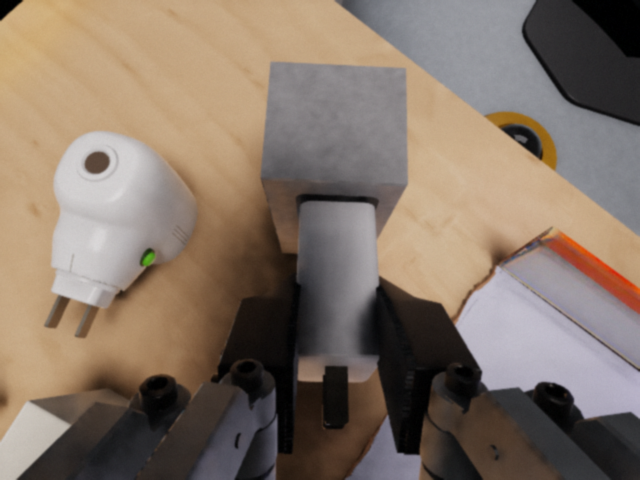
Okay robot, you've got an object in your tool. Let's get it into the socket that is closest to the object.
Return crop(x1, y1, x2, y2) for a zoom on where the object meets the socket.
crop(190, 120, 550, 480)
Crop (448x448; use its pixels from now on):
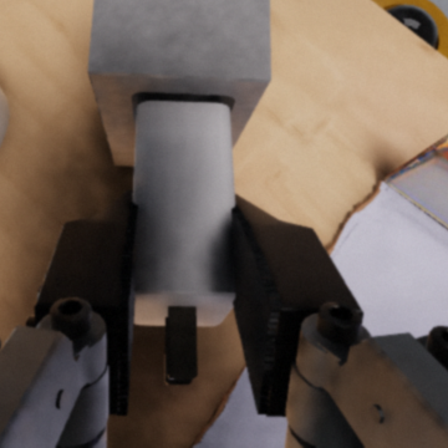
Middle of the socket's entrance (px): (180, 119)
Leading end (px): (179, 134)
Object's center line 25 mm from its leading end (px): (179, 221)
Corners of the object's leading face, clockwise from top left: (136, 96), (232, 100), (213, 165), (136, 162)
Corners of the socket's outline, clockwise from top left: (130, 91), (237, 96), (218, 140), (135, 136)
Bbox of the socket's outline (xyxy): [130, 91, 237, 140]
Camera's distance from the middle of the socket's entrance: 14.3 cm
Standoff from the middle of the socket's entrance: 4.2 mm
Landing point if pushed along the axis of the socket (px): (179, 120)
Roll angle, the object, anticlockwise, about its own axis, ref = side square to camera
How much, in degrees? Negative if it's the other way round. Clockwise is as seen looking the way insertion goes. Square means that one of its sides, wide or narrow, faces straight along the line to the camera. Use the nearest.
-4
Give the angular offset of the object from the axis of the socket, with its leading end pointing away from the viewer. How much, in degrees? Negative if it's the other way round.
13
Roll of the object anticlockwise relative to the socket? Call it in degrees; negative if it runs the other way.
-1
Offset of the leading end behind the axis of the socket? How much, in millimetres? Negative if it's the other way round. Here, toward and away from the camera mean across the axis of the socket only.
1.0
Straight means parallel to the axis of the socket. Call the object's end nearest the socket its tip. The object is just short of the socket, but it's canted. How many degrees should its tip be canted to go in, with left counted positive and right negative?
-2°
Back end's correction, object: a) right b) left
b
